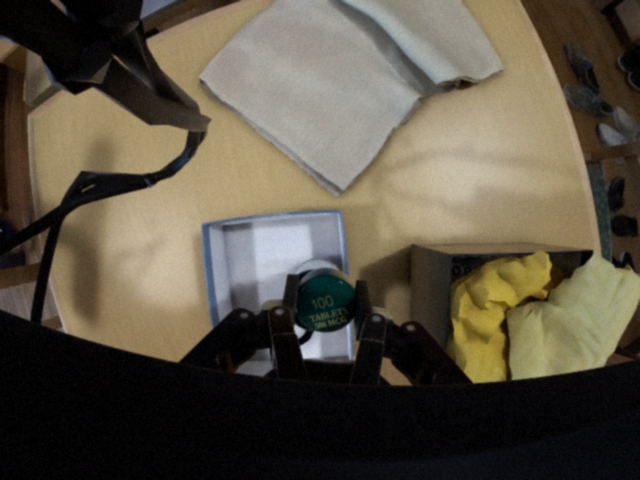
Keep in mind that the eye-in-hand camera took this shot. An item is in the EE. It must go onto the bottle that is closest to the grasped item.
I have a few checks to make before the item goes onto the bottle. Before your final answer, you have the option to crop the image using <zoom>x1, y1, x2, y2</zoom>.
<zoom>260, 230, 390, 360</zoom>
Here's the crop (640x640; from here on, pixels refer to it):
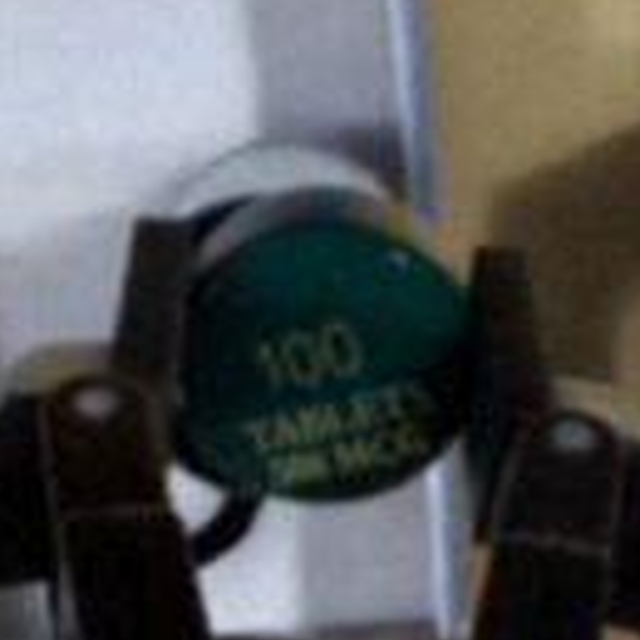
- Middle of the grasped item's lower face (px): (324, 320)
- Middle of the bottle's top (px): (265, 394)
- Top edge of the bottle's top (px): (265, 288)
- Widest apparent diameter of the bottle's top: 216 px
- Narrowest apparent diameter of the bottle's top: 205 px
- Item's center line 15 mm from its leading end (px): (324, 365)
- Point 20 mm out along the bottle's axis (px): (259, 435)
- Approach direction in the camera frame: [0.02, -0.06, 1.00]
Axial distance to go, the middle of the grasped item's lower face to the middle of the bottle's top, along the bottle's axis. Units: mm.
Can't tell exactly from this far: about 0 to 14 mm. A closer look would settle it.
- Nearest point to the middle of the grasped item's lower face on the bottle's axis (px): (262, 412)
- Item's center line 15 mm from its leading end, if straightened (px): (323, 346)
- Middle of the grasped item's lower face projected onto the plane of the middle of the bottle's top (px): (324, 305)
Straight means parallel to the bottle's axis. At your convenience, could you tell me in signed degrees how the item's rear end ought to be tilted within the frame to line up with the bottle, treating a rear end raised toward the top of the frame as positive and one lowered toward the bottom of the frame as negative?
+10°
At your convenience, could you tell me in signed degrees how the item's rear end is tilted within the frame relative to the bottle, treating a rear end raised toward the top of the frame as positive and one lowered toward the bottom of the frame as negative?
-10°
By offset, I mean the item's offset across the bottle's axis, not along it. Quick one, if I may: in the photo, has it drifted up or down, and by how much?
Up, 13.2 mm
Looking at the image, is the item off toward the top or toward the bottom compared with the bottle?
It's off toward the top of the image.
